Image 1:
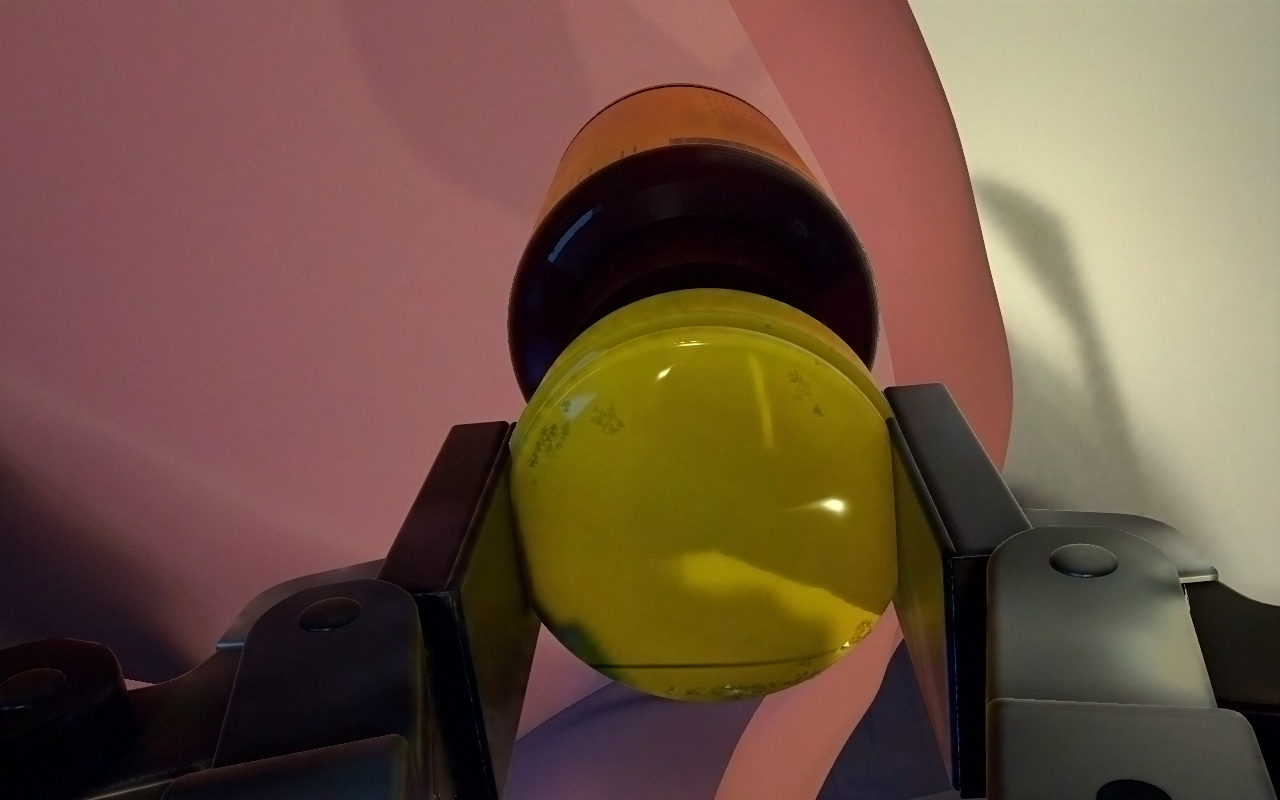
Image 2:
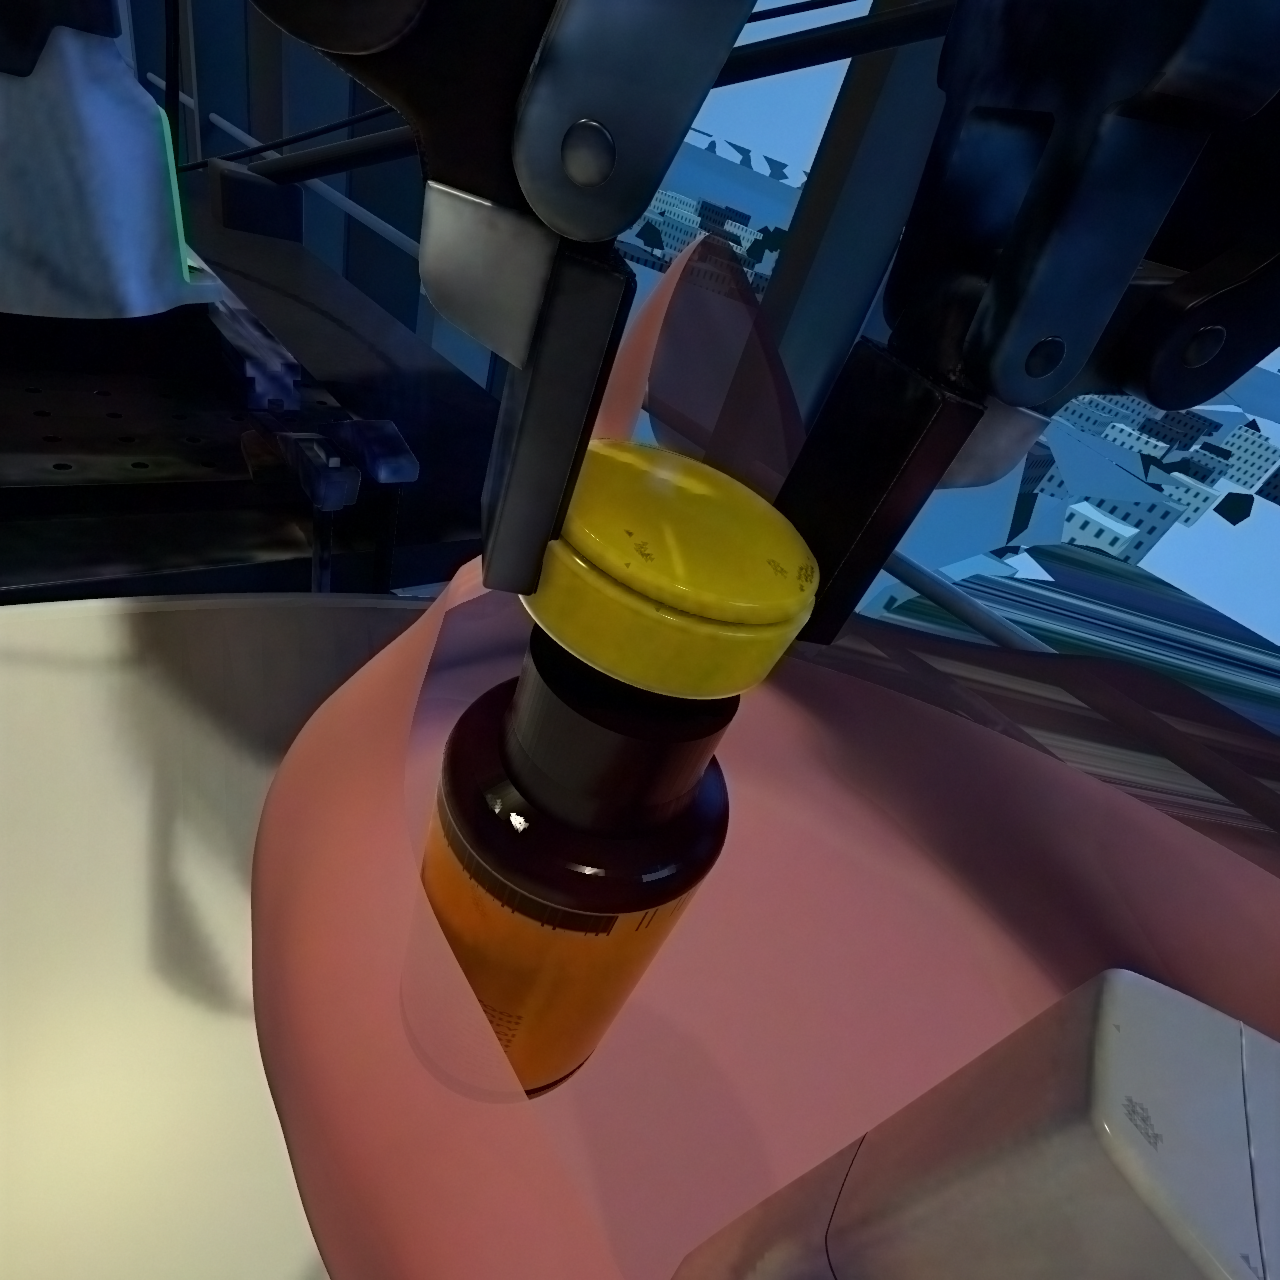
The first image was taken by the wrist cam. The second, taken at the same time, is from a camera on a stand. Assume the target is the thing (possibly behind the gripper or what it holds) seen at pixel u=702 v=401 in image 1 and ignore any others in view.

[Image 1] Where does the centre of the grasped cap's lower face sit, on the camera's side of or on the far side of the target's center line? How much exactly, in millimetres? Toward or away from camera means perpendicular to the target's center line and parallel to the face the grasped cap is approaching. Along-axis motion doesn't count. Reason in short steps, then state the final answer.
Image 1: leading end at (707, 471), target at (702, 401)
Image 2: leading end at (649, 597), target at (638, 660)
Let g be the gap along the axis, d the offset away from image 1's camera, and s the offset to the right in image 1
s ≈ -0.4 mm
In image 1 it looks 7.5 mm out along the axis: 0.35 g + 0.94 d = 7.5
In image 2 it looks 9.0 mm out along the axis: 0.8 g + 0.54 d - 0.27 s = 9.0
Solving: g = 7.7 mm, d = 5.1 mm
Answer: 5.1 mm to the far side
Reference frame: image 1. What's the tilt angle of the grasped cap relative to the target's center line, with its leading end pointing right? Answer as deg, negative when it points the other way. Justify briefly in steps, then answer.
Leading end at (707, 471)
10 mm back along its center line: (706, 510)
If it were straight, that would be at (712, 512)
The difference has a component of 5.3 px left
At about 10.15 px/mm, that's 5.3 / 10.15 = 0.5 mm
Its rear end leans asin(0.5 / 10) = 3° that way, so its leading end points right
Answer: +3
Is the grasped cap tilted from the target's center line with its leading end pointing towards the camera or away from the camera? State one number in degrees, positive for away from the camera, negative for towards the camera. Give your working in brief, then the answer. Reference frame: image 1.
Leading end at (707, 471)
10 mm back along its center line: (706, 510)
If it were straight, that would be at (712, 512)
The difference has a component of 2.3 px towards the camera
At about 9.17 px/mm, that's 2.3 / 9.17 = 0.3 mm
Its rear end leans asin(0.3 / 10) = 2° that way, so its leading end points away from the camera
Answer: +2
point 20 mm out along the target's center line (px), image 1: (711, 474)
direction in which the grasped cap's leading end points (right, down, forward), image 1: [0.06, -0.33, 0.94]
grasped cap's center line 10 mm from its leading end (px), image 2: (675, 540)
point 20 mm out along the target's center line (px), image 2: (685, 543)
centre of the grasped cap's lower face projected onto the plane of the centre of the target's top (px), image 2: (633, 637)
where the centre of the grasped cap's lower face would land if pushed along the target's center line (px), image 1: (704, 444)
